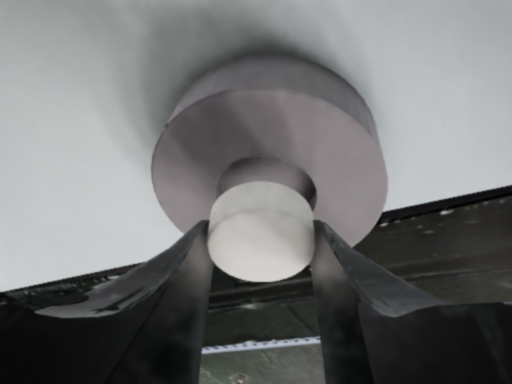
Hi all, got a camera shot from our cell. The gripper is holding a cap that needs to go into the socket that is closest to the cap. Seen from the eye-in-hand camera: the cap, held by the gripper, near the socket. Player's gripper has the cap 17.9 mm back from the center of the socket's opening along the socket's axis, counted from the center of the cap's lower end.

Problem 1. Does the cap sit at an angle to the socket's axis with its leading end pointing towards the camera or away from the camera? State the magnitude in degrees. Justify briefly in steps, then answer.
If it were straight, the cap would be seen about 46° from end-on
It's seen about 44° from end-on
Its back end leans 46 - 44 = 2° towards the camera, so its leading end points away from the camera
Answer: Away, 2°

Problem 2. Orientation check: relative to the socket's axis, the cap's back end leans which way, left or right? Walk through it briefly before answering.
Leading end at (261, 221)
10 mm back along its center line: (261, 239)
If it were straight, that would be at (258, 239)
The difference has a component of 2.2 px right
At about 2.51 px/mm, that's 2.2 / 2.51 = 0.9 mm
Its back end leans asin(0.9 / 10) = 5° that way, so its leading end points left
Answer: Right

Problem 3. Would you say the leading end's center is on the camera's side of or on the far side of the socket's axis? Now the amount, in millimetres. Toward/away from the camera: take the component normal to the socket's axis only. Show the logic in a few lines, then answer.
Leading end at (261, 221), socket at (265, 196)
Gap along the axis ≈ 17.9 mm
Pushed straight in, it lands at (265, 193)
Its miss has a component of 3.6 px towards the camera
Scale that way ≈ 1.62 px/mm
Offset = 3.6 / 1.62 = 2.2 mm
Answer: Camera's side, 2.2 mm
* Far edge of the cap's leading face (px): (256, 254)
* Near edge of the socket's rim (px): (271, 155)
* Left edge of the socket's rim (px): (215, 189)
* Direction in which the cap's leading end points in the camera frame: [0.03, -0.64, 0.77]
